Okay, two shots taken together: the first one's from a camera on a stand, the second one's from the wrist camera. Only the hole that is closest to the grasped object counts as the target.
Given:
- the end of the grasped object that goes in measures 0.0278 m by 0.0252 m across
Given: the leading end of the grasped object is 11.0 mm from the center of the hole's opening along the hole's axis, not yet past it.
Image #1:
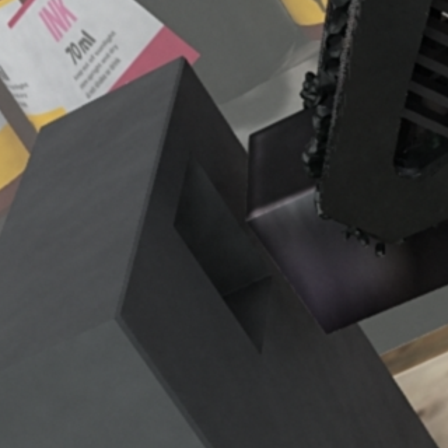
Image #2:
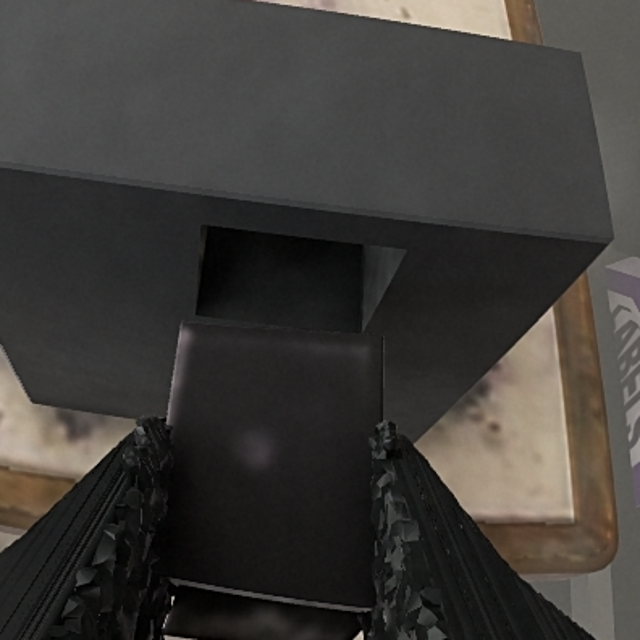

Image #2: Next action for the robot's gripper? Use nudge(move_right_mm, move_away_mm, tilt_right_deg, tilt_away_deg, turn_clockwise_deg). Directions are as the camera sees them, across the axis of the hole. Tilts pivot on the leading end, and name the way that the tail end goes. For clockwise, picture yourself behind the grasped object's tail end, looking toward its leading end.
nudge(0.1, -2.0, 1, -1, 8)
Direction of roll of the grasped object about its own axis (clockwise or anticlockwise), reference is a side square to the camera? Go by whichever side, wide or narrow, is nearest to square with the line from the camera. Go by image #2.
anticlockwise
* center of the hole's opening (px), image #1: [225, 251]
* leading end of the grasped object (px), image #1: [286, 234]
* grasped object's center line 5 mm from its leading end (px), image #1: [312, 223]
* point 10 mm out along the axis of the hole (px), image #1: [275, 227]
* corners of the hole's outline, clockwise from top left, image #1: [190, 150], [272, 274], [261, 355], [173, 225]
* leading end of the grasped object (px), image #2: [283, 364]
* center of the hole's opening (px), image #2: [290, 286]
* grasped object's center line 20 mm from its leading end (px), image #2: [270, 509]
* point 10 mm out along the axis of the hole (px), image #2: [285, 353]
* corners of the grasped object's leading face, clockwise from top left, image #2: [180, 318], [384, 333], [366, 400], [204, 388]
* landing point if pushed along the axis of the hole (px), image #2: [289, 292]
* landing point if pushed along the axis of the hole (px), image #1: [230, 259]
